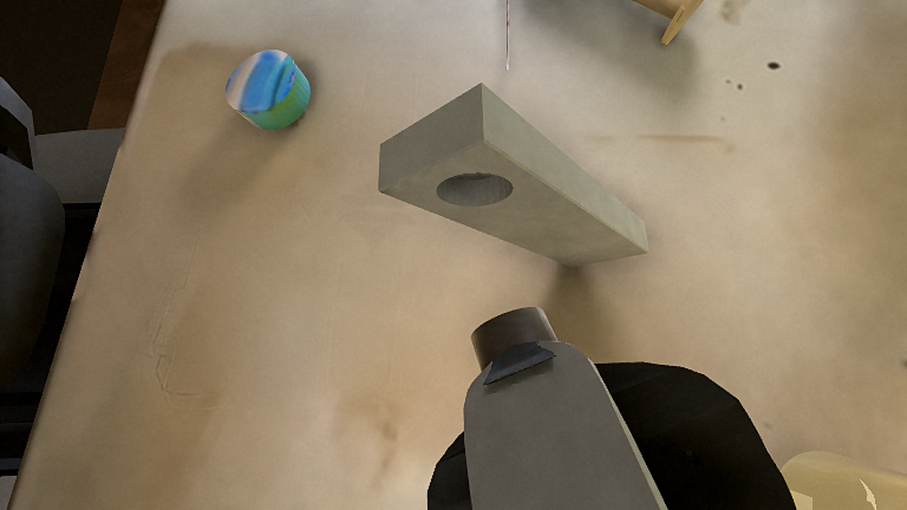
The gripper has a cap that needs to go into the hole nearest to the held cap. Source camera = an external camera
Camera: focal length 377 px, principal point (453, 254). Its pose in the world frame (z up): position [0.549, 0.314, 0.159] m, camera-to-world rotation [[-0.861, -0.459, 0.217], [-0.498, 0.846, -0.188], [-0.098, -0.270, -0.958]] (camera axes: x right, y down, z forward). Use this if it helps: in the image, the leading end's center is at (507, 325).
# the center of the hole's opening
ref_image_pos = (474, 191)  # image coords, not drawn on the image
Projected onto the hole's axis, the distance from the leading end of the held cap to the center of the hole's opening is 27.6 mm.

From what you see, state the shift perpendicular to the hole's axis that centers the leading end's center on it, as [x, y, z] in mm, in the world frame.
[4.6, 2.8, 1.9]
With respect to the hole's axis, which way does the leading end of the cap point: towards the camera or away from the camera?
away
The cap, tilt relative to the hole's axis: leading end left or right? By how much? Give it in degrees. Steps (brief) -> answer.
Leading end at (507, 325)
10 mm back along its center line: (527, 376)
If it were straight, that would be at (510, 380)
The difference has a component of 17.1 px right
At about 5.58 px/mm, that's 17.1 / 5.58 = 3.1 mm
Its tail end leans asin(3.1 / 10) = 18° that way, so its leading end points left
=> 18 degrees left
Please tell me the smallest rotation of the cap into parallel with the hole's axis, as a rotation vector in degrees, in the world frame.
[-12, -7, -18]
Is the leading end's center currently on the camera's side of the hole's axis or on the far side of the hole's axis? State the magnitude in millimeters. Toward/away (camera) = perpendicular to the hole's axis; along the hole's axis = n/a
1.9 mm to the far side
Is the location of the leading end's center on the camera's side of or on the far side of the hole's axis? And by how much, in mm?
1.9 mm to the far side
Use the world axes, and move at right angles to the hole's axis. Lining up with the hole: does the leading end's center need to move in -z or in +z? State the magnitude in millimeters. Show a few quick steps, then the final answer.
Move right ≈ -5.4 mm, along [-0.86, -0.51, 0.01]
Move away from the camera ≈ -1.9 mm, along [-0.01, 0.00, -1.00]
z: -5.4 × 0.01 + -1.9 × -1.0 = 1.8 mm
=> 1.8 mm +z
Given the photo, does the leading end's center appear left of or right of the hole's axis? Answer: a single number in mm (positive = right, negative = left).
5.4
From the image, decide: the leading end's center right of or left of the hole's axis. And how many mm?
5.4 mm right
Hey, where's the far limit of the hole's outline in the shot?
(476, 206)
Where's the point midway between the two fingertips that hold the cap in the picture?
(511, 342)
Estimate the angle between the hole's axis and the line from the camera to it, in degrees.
65
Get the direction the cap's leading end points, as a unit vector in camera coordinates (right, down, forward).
[-0.29, -0.81, 0.50]
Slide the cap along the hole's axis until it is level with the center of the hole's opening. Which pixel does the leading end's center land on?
(500, 193)
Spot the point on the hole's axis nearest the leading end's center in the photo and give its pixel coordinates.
(478, 325)
